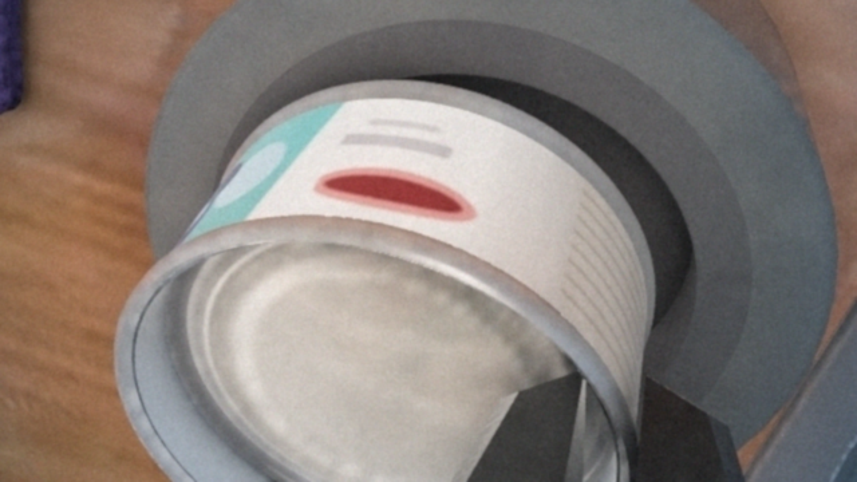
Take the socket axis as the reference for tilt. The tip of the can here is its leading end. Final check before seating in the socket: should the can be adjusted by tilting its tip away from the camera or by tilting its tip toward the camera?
It should be adjusted by tilting its tip 5° away from the camera.
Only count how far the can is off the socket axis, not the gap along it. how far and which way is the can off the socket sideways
5.8 mm left
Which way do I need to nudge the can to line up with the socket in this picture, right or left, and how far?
Right, 5.8 mm
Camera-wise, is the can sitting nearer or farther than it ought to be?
nearer
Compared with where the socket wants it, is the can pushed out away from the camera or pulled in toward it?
Pulled in
